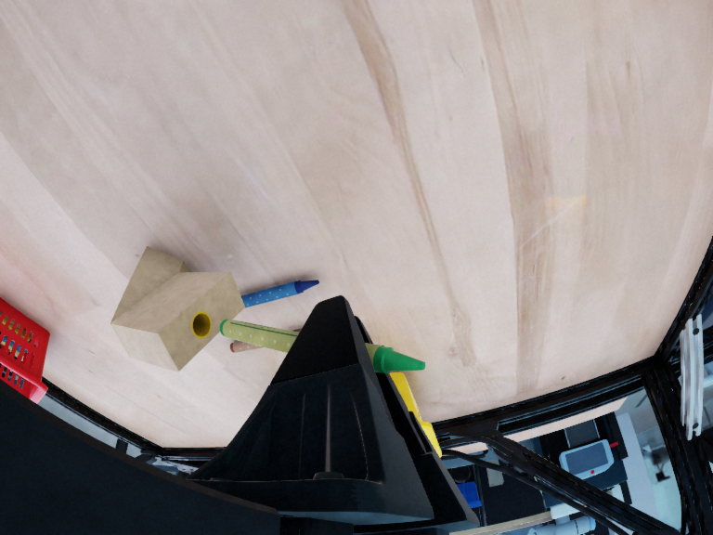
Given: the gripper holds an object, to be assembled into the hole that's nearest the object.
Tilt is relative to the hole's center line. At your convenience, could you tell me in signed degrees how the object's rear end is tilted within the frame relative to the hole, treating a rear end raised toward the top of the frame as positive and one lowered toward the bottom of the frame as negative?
-4°

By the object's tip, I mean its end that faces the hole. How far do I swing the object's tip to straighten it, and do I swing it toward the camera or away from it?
11°, toward the camera
